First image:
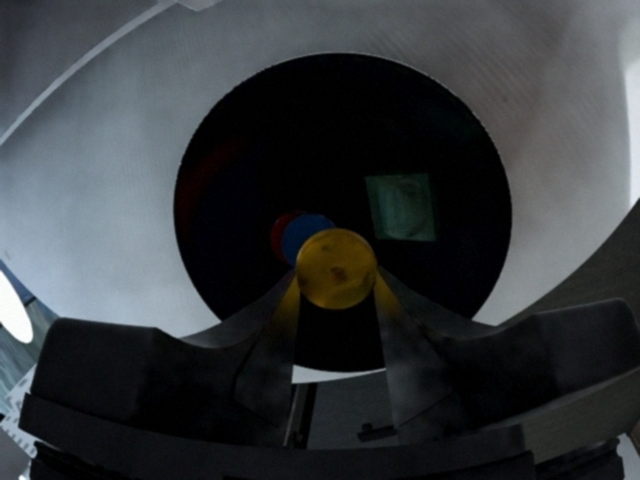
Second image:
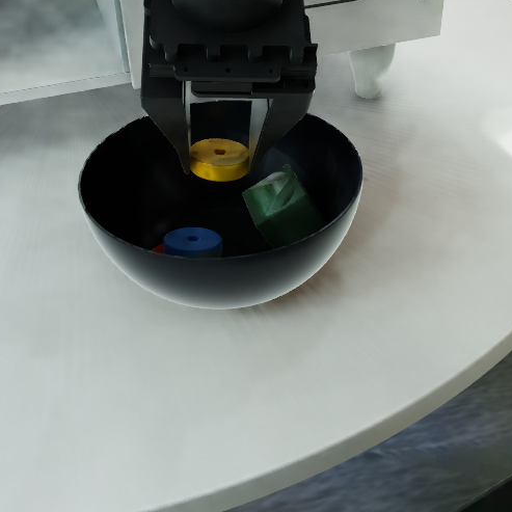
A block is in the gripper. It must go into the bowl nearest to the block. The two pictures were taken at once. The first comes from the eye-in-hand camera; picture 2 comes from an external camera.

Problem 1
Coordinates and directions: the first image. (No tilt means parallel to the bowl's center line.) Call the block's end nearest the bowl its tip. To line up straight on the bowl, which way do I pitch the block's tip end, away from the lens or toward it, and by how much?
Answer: Toward the lens, 5°

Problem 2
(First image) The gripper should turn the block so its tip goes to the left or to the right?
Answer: So the tip goes to the right.

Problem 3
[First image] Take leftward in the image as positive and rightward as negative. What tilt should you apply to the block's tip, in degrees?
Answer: -6°

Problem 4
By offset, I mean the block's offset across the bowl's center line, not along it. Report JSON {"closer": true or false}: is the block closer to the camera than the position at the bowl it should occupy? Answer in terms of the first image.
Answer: {"closer": false}

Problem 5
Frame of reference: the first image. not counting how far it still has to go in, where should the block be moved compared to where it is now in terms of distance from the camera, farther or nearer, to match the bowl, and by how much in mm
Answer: nearer, 8.3 mm

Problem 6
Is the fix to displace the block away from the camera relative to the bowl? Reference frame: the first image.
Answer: No
